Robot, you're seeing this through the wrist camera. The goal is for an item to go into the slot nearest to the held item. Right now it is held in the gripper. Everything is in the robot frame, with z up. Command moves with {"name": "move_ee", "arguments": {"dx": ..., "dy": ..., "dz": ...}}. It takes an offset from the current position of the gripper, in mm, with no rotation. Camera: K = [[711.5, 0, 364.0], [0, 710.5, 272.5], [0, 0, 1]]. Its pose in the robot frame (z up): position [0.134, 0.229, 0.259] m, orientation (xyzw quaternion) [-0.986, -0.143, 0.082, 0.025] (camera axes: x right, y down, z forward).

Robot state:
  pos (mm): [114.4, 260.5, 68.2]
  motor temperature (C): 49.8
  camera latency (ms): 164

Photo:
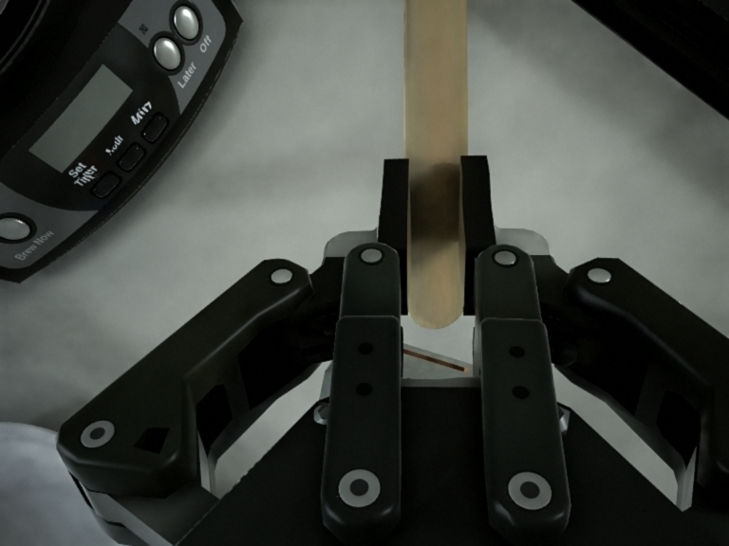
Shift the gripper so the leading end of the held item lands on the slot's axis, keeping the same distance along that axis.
{"name": "move_ee", "arguments": {"dx": 1.9, "dy": -4.5, "dz": 9.9}}
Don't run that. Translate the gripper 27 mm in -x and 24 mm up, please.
{"name": "move_ee", "arguments": {"dx": -27.0, "dy": 0.0, "dz": 24.0}}
